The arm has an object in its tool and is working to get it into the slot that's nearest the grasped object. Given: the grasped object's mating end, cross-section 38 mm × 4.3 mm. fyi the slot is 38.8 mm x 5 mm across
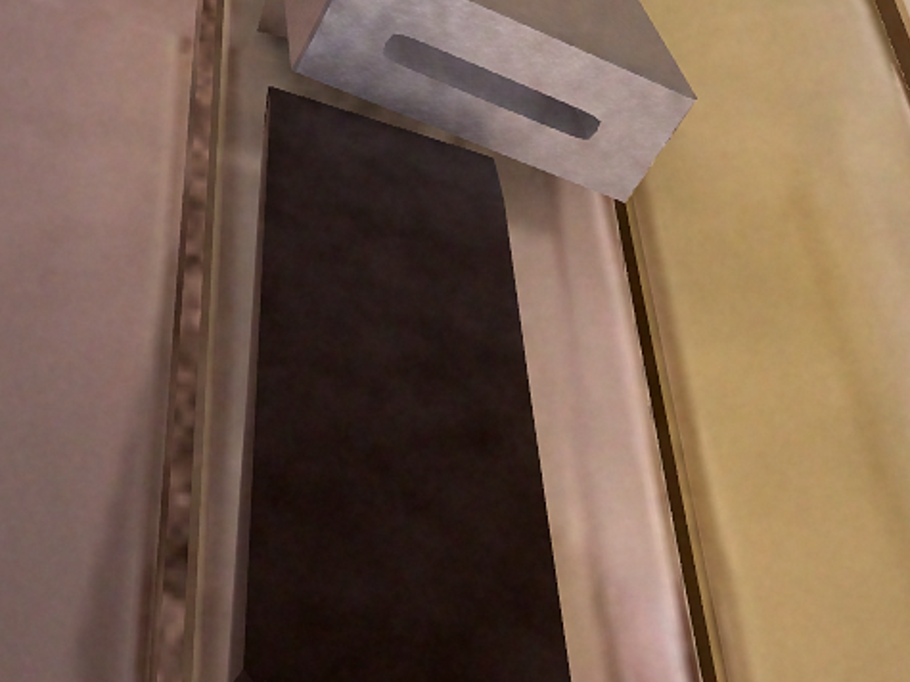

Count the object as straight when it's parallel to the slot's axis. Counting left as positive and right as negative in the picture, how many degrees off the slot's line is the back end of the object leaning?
5°

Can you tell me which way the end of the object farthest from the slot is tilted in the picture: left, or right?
Left

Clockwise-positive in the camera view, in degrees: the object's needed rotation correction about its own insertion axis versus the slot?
6°

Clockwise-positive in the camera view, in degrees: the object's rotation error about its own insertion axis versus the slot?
-6°

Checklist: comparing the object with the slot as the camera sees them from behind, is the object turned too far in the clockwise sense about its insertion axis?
No

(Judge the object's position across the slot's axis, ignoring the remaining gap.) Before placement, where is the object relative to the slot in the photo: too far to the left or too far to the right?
It's too far to the left.

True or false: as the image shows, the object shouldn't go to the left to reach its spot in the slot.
True

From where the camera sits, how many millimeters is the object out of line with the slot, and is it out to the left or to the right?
18.3 mm, to the left
